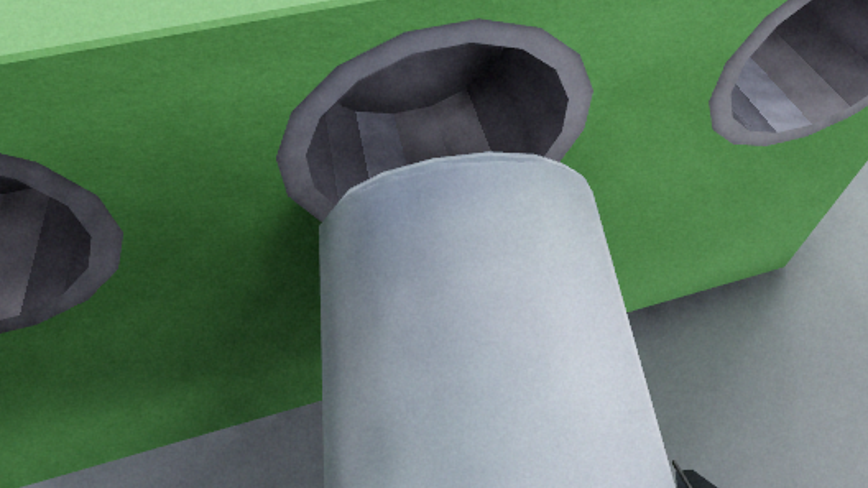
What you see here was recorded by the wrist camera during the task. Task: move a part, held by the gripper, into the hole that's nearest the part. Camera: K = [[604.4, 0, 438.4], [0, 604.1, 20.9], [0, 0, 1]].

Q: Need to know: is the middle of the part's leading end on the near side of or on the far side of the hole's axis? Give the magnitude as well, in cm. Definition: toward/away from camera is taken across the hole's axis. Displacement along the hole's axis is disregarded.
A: far side, 0.44 cm

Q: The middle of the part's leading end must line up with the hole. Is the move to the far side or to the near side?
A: near side

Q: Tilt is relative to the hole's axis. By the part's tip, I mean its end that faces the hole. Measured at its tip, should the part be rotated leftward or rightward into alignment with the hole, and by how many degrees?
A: Leftward, 9.2°

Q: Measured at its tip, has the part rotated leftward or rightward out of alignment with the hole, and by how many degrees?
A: Rightward, 9.2°

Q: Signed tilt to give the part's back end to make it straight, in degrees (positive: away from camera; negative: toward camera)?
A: -12.5°

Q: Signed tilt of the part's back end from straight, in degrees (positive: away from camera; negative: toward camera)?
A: +12.5°
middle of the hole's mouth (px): (442, 142)
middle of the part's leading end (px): (454, 199)
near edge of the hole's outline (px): (414, 52)
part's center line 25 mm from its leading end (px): (487, 420)
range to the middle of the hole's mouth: 8.5 cm
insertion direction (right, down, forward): [-0.25, -0.64, 0.72]
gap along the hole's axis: 0.63 cm
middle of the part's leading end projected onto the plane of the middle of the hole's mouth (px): (442, 161)
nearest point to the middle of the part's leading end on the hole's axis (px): (455, 180)
